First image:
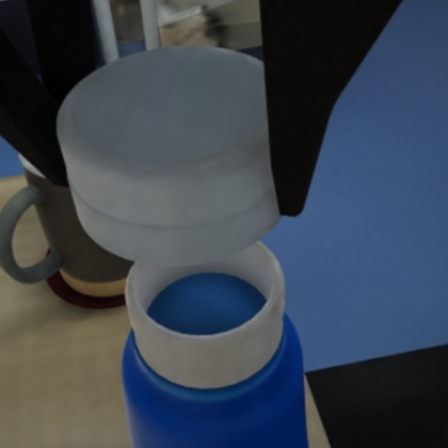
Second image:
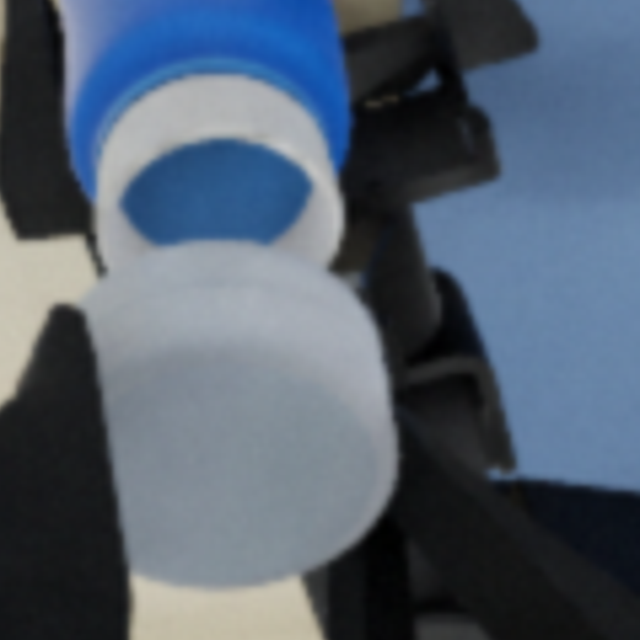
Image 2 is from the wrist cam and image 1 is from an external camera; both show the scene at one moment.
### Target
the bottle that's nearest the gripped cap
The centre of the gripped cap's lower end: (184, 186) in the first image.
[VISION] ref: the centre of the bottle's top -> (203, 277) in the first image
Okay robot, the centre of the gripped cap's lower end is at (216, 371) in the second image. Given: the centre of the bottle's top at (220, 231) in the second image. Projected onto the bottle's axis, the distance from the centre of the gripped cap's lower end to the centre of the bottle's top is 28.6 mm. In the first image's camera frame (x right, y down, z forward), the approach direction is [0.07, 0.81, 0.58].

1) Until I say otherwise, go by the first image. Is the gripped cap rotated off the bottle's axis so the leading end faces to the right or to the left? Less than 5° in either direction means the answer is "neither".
neither
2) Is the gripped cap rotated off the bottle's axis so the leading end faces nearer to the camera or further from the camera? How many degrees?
further, 0.7°
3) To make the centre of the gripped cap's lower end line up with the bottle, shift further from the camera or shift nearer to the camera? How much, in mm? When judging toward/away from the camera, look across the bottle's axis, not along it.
further, 2 mm
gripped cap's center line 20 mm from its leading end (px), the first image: (172, 98)
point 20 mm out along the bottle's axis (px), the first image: (197, 210)
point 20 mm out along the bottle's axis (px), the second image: (229, 315)
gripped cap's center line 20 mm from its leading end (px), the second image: (224, 480)
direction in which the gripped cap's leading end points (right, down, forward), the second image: [-0.11, -0.50, 0.86]
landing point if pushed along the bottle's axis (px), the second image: (205, 245)
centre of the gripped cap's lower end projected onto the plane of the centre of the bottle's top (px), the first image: (195, 287)
